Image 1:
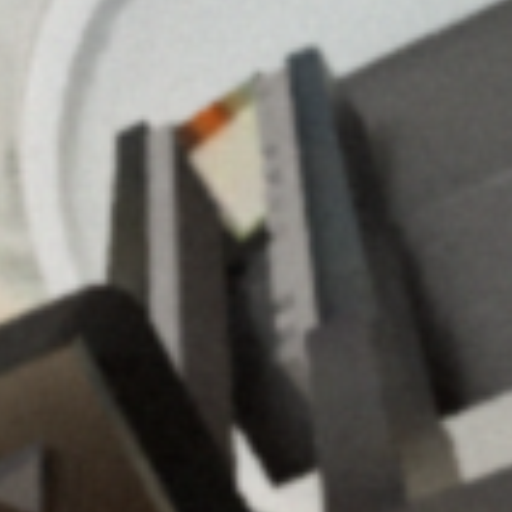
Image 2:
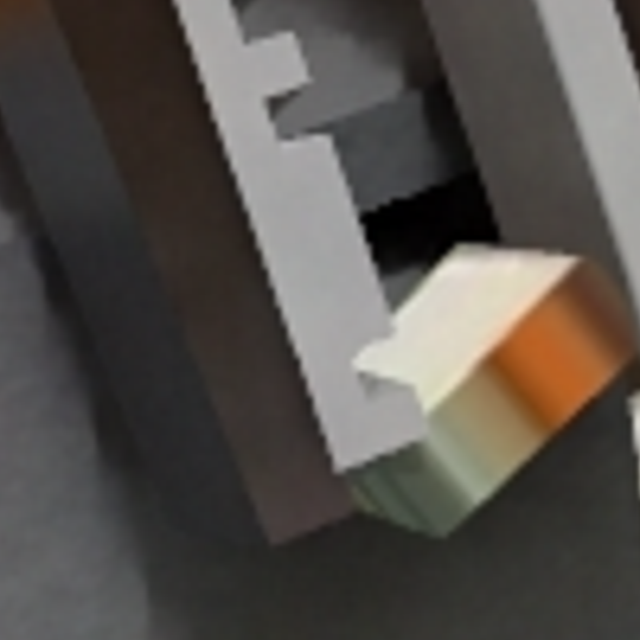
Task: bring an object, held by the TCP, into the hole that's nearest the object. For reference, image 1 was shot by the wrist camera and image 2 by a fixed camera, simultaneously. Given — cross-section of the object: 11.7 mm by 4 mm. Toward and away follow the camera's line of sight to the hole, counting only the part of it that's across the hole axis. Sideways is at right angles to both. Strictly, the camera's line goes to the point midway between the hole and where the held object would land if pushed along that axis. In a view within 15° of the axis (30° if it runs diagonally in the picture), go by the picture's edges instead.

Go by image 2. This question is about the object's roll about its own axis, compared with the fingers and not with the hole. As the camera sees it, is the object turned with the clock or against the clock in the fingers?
against

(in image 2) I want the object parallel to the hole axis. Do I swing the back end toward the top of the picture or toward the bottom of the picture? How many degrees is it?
8° down

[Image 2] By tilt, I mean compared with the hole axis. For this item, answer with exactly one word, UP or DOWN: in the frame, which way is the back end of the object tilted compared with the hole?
UP

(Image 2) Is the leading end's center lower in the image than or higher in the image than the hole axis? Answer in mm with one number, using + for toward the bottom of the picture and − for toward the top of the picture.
3.7

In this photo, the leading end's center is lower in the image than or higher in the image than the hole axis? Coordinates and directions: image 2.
lower

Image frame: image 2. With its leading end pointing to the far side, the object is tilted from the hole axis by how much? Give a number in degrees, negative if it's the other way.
15

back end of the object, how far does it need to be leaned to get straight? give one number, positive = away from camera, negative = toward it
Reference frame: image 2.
+15°

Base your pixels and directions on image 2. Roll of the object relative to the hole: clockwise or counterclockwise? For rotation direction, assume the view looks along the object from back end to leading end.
counterclockwise

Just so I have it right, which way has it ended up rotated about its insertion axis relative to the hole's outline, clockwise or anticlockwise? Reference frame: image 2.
Anticlockwise
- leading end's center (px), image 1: (277, 204)
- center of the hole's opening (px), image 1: (273, 253)
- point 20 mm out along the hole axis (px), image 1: (185, 98)
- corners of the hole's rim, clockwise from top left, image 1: (226, 267), (325, 222), (322, 239), (221, 284)
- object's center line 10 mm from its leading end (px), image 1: (238, 137)
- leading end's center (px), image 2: (390, 369)
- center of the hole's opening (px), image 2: (379, 259)
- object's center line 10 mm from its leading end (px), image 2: (479, 389)
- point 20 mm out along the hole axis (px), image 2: (628, 408)
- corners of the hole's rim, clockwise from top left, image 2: (243, 258), (493, 162), (509, 260), (263, 357)
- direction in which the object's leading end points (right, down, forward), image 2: [-0.33, -0.08, 0.94]
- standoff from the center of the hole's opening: 4.0 mm
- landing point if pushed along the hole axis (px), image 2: (346, 340)
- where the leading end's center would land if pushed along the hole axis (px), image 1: (294, 234)
